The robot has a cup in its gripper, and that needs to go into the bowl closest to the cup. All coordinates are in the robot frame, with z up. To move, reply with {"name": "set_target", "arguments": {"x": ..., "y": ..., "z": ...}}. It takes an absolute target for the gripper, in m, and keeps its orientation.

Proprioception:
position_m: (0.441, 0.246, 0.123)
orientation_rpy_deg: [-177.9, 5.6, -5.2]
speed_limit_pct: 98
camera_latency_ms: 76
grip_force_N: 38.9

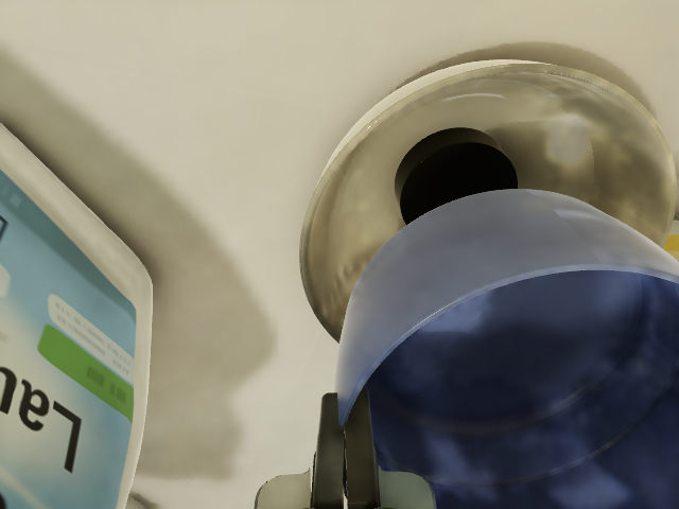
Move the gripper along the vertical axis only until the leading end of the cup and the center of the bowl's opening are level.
{"name": "set_target", "arguments": {"x": 0.441, "y": 0.246, "z": 0.084}}
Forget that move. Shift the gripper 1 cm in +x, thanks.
{"name": "set_target", "arguments": {"x": 0.451, "y": 0.246, "z": 0.123}}
